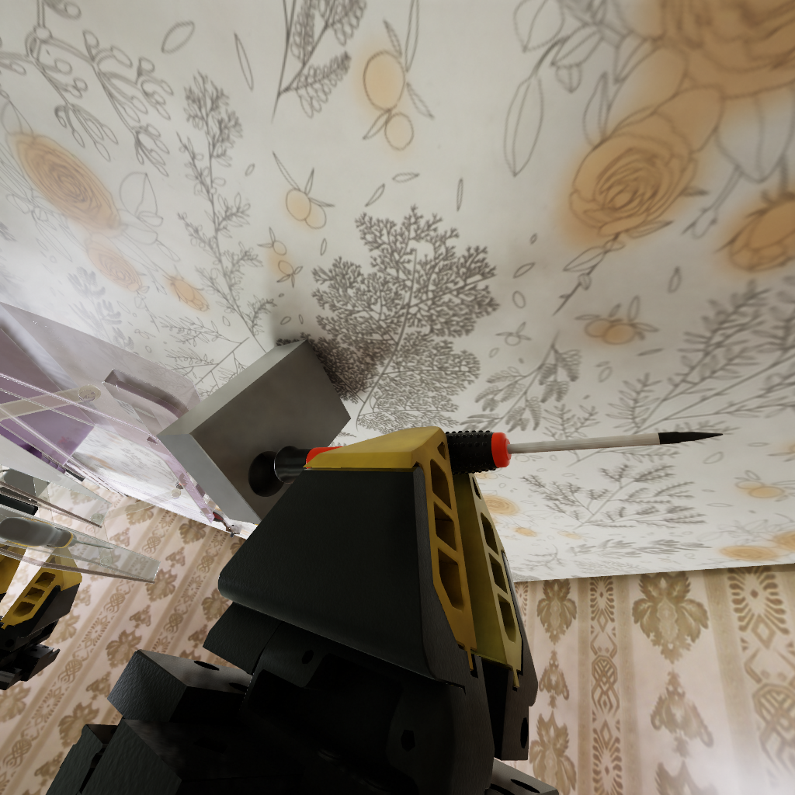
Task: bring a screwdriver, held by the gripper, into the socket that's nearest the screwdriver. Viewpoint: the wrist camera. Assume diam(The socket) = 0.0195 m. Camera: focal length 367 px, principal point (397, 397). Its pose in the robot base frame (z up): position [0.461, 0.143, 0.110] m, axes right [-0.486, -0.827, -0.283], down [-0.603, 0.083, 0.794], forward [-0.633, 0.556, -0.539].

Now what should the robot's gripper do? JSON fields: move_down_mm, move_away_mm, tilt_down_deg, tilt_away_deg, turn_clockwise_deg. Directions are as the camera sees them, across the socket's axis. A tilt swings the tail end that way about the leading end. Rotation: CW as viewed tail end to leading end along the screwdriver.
{"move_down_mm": 4.1, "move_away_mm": -2.6, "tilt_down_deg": 4, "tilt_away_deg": -3, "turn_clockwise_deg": 0}
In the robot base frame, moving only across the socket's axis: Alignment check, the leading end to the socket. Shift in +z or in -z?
+z
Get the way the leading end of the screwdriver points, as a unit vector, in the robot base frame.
[0.01, 1.00, 0.08]
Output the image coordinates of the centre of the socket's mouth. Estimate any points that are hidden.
(268, 473)
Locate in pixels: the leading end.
(286, 464)
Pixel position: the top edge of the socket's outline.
(270, 451)
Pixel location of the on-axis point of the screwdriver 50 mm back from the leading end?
(384, 457)
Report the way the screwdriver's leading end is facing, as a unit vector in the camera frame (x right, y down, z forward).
[-0.85, 0.14, 0.50]
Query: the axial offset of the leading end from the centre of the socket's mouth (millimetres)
8.4 mm
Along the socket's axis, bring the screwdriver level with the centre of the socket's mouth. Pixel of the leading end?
(274, 464)
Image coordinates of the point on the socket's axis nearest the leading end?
(281, 474)
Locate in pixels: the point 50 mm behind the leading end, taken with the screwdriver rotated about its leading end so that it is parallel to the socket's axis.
(380, 467)
